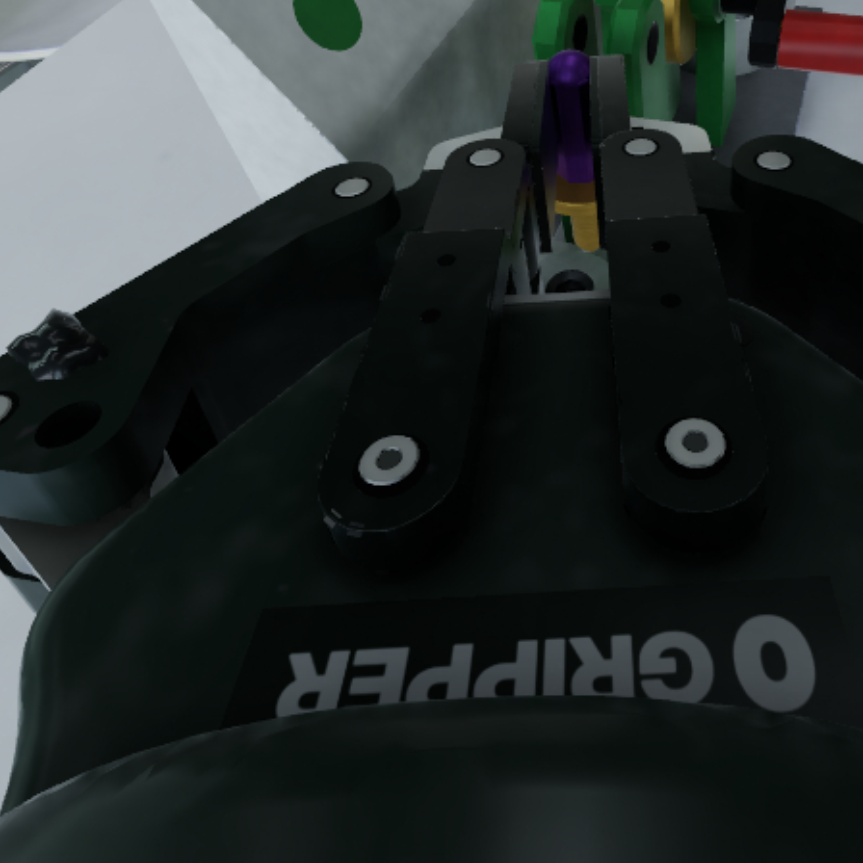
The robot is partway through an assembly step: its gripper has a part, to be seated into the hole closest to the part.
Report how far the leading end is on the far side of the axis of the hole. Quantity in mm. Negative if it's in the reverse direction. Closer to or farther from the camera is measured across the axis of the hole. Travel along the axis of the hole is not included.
4

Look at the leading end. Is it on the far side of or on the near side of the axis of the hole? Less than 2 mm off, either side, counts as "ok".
Far side

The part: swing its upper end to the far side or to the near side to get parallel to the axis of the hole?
Far side
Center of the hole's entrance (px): (569, 289)
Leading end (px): (590, 244)
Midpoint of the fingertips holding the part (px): (573, 101)
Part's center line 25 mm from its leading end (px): (582, 174)
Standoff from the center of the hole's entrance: 11 mm
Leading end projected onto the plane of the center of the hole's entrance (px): (595, 273)
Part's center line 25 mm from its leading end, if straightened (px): (580, 171)
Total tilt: 2°
